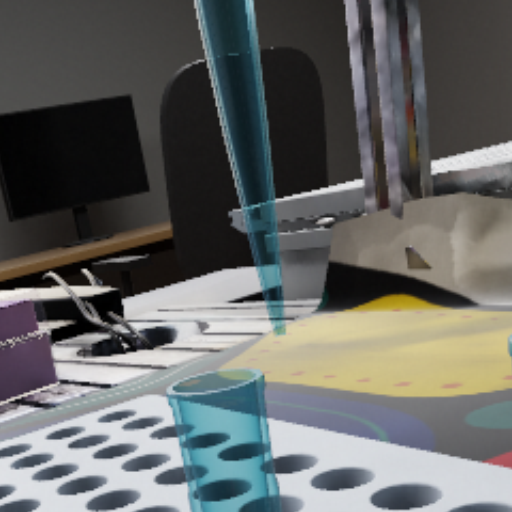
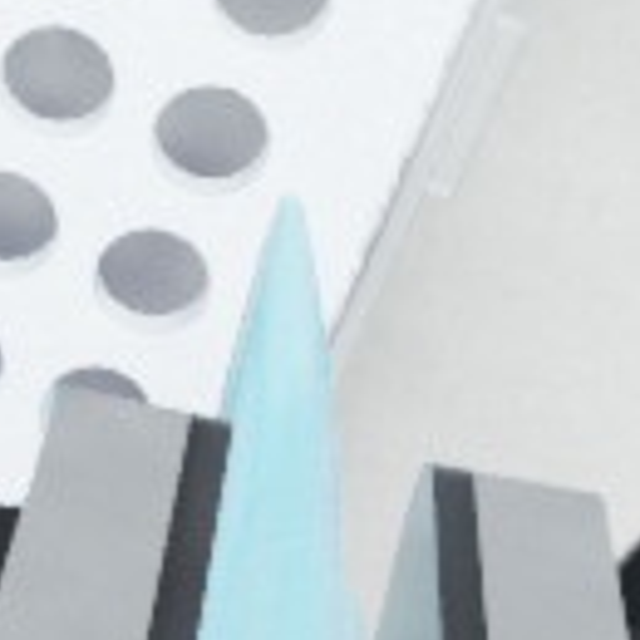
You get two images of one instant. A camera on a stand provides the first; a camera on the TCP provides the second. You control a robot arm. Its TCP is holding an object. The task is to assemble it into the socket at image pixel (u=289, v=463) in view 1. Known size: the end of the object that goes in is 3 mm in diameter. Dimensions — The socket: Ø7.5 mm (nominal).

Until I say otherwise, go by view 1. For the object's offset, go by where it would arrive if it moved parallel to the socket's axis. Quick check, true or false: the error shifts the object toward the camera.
False
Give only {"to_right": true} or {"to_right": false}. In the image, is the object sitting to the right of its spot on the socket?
{"to_right": true}
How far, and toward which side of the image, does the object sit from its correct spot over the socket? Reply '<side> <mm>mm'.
right 2mm
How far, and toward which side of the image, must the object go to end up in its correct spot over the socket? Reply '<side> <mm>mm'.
left 2mm
